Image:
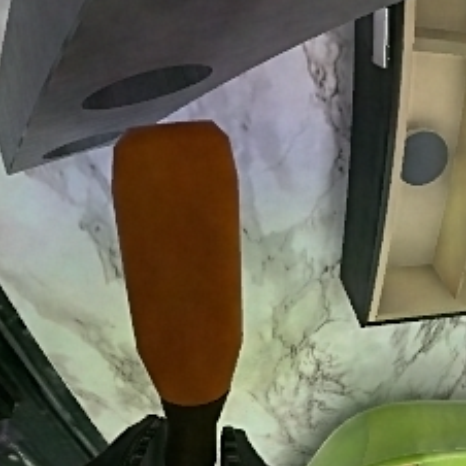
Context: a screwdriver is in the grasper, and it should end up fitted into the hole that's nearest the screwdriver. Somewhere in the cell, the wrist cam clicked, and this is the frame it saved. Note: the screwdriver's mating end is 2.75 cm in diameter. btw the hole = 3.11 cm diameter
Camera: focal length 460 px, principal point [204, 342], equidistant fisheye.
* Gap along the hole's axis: 10.5 mm
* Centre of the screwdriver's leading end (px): [170, 121]
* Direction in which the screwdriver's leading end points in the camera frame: [-0.04, -0.89, -0.46]
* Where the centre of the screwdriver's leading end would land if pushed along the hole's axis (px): [158, 76]
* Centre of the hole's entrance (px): [147, 88]
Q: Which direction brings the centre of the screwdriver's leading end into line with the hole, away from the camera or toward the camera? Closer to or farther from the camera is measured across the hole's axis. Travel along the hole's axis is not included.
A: Away
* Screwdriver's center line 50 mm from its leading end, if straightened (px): [229, 335]
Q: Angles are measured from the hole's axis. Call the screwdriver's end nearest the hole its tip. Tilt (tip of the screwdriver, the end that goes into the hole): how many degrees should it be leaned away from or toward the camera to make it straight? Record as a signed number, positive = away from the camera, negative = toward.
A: 7.8°
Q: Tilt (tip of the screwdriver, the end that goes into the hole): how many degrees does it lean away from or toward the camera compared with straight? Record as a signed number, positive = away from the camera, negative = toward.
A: -7.8°
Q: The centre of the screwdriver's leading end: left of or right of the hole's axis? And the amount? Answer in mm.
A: Right, 3.0 mm
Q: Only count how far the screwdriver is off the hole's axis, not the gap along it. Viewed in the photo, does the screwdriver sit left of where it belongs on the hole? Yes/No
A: No
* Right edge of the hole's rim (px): [213, 71]
